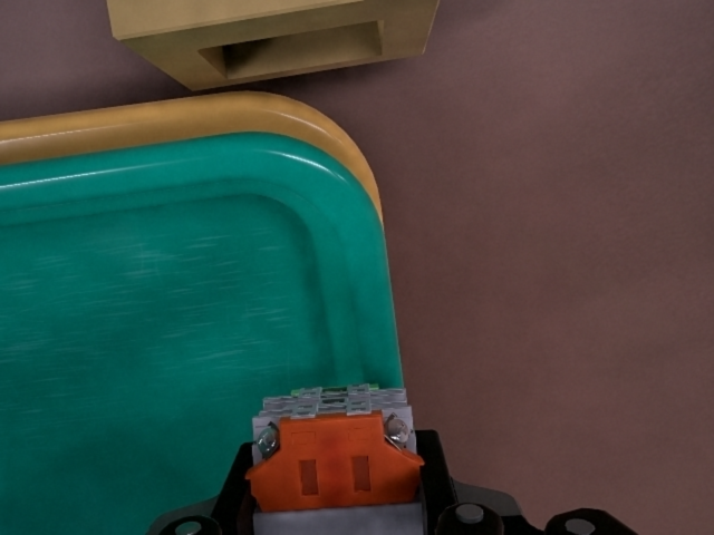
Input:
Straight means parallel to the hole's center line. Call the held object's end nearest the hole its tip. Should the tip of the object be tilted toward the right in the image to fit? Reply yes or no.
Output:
no
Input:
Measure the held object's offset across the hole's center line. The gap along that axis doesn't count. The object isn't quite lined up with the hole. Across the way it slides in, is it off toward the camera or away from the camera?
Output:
toward
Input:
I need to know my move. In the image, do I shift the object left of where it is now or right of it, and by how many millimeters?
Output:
Right of it, 4 mm
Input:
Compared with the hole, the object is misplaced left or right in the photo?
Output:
Left
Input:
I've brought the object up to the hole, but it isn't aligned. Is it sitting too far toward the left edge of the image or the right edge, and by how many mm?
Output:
The left edge, 4 mm
